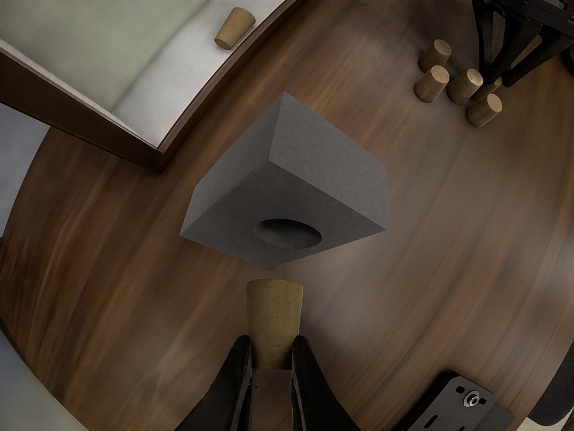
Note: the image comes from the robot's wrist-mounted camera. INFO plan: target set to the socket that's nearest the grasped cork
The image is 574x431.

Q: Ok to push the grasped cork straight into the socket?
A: No. Swing the grasped cork's rear end 7° left, pivoting on its leading end. Shift the grasped cork 2 mm right and 4 mm to the near side. Then slide it straight in.

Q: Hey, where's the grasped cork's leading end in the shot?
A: [274, 286]

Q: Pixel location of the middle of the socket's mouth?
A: [287, 235]

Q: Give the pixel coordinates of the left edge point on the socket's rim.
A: [253, 230]

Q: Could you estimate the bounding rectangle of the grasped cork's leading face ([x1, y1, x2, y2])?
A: [245, 278, 303, 293]

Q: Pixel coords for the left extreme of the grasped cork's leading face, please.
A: [245, 285]

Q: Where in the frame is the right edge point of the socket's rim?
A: [321, 240]

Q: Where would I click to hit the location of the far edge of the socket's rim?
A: [285, 247]

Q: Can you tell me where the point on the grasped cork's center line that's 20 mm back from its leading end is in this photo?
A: [272, 340]

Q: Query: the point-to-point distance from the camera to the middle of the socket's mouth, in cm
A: 10.8 cm

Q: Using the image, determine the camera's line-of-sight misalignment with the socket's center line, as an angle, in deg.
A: 66

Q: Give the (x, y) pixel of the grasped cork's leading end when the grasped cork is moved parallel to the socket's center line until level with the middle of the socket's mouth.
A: [281, 239]

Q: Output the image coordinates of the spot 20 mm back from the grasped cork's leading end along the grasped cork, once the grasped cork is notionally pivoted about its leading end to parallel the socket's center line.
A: [266, 339]

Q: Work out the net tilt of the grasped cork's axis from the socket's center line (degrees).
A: 7
